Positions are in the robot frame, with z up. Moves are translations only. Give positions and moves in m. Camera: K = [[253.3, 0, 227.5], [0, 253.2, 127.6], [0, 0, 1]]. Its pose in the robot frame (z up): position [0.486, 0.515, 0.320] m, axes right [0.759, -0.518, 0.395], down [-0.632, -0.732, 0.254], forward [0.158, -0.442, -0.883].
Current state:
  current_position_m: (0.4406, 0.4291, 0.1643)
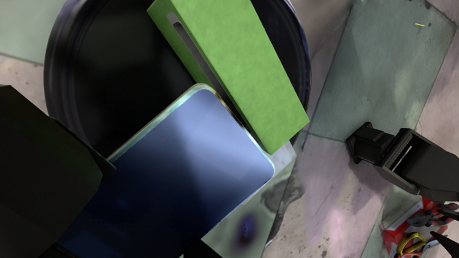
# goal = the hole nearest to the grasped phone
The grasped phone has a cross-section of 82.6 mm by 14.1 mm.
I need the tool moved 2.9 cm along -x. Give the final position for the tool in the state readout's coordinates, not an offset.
(0.4116, 0.4291, 0.1643)
